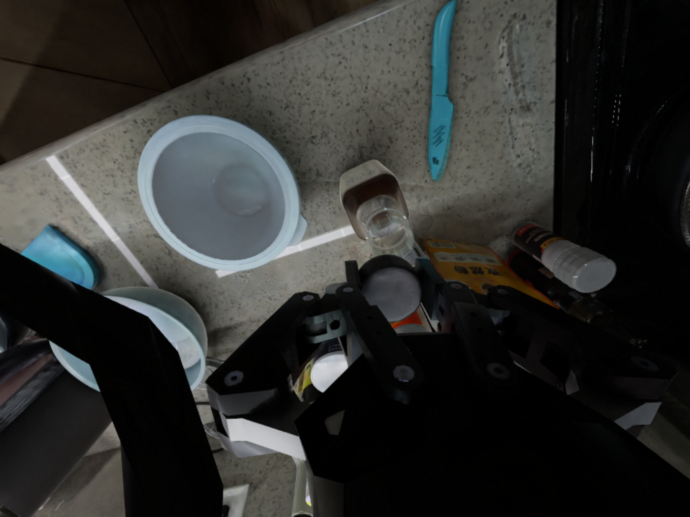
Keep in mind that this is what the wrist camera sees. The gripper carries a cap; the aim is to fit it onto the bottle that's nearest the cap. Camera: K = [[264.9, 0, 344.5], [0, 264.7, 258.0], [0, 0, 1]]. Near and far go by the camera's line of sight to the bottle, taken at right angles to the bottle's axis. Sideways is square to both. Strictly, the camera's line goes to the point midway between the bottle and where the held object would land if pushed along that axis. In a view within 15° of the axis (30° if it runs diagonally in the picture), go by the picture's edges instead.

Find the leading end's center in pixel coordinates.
(385, 282)

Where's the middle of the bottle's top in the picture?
(392, 242)

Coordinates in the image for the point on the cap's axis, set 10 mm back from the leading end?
(388, 290)

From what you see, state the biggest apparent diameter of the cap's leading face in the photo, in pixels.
62

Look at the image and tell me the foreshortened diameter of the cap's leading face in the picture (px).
54

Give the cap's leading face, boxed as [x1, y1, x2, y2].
[354, 254, 416, 309]

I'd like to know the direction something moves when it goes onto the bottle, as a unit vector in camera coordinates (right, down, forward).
[-0.03, -0.45, 0.89]

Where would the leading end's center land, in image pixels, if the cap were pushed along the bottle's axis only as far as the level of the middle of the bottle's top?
(376, 254)

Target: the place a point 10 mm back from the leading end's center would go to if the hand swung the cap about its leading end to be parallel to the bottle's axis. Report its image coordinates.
(388, 291)

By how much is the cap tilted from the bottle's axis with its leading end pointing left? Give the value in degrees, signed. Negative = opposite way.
2

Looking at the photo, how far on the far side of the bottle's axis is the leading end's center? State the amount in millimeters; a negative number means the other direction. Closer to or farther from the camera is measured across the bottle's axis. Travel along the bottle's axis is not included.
4.4

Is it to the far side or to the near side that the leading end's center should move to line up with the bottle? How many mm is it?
4.4 mm to the near side

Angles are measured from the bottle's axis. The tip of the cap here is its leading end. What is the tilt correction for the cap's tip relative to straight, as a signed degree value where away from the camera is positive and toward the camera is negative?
-5°

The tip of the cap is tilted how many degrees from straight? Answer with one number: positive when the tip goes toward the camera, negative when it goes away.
-5°

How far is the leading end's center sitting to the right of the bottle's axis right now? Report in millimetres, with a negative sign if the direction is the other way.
-14.5
